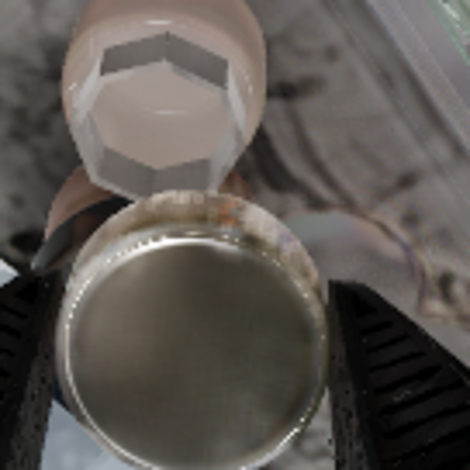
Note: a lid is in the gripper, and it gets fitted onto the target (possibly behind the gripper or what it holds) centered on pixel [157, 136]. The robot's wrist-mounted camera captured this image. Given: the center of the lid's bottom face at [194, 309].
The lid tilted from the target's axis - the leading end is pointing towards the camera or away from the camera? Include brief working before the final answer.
If it were straight, the lid would be seen about 41° from end-on
It's seen about 26° from end-on
Its back end leans 41 - 26 = 15° towards the camera, so its leading end points away from the camera
=> Away
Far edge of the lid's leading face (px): [182, 427]
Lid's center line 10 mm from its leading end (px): [192, 346]
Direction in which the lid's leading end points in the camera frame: [0.04, -0.17, 0.98]
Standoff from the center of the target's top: 40.2 mm
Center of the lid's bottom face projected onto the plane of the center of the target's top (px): [204, 140]
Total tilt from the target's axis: 15°
